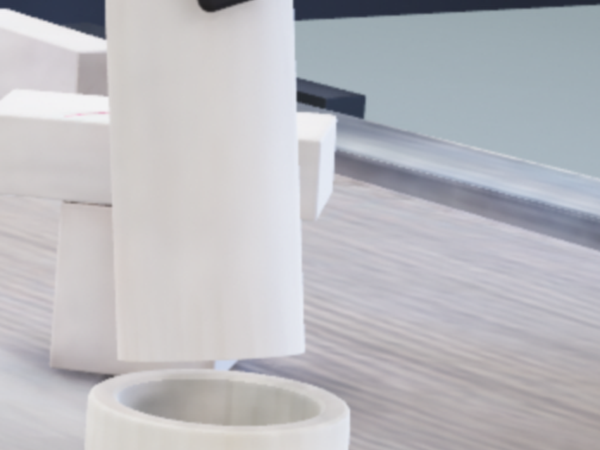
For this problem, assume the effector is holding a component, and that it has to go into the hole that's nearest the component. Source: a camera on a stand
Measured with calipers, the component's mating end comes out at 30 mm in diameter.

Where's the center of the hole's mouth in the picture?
[219, 398]
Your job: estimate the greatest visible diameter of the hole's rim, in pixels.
206 px
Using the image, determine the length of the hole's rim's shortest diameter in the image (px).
49 px
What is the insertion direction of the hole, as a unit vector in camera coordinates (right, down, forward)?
[-0.05, 0.97, 0.23]
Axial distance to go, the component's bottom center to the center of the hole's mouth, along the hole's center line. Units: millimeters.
7.0 mm
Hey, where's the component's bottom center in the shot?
[211, 355]
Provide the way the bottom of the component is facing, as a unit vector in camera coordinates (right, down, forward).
[0.04, 1.00, 0.05]
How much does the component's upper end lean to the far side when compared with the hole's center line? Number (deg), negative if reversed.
10
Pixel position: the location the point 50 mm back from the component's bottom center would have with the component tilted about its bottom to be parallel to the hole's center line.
[230, 47]
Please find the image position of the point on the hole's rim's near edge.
[218, 423]
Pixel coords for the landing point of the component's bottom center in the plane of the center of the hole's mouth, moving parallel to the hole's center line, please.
[208, 398]
